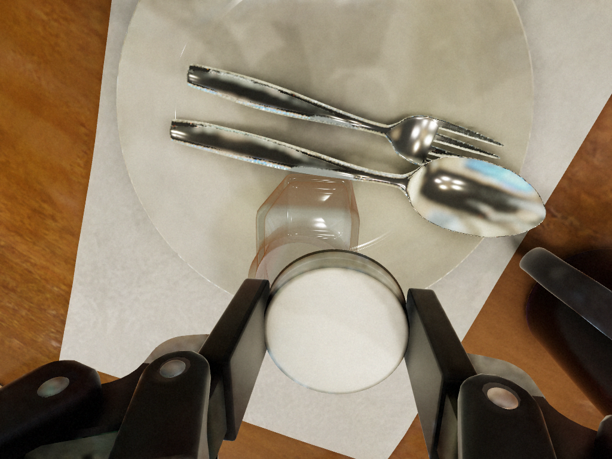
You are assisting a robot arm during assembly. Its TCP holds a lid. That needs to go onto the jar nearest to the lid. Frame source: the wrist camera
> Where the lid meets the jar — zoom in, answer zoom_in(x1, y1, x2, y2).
zoom_in(200, 130, 520, 450)
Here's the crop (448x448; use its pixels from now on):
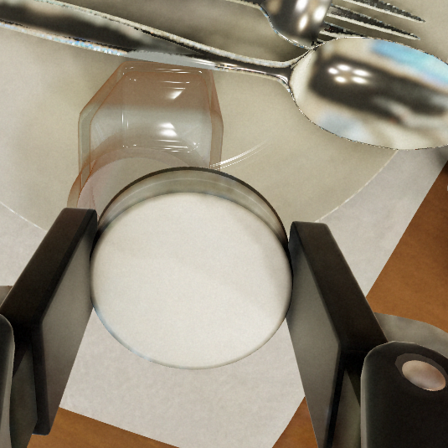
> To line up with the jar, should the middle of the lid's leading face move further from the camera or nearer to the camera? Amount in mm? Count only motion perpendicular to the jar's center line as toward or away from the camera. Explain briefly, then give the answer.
Leading end at x=188, y=257, jar at x=139, y=218
Gap along the axis ≈ 12.9 mm
Pushed straight on, it lands at x=189, y=229
Its miss has a component of 4.5 px further from the camera
Scale that way ≈ 3.59 px/mm
Offset = 4.5 / 3.59 = 1.3 mm
Answer: 1.3 mm nearer
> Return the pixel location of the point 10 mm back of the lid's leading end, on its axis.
x=188, y=282
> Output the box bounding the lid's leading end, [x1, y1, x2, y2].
[92, 165, 288, 339]
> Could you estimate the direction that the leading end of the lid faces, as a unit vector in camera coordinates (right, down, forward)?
[0.09, -0.29, 0.95]
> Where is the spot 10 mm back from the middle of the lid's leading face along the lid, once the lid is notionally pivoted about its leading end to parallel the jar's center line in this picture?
x=188, y=283
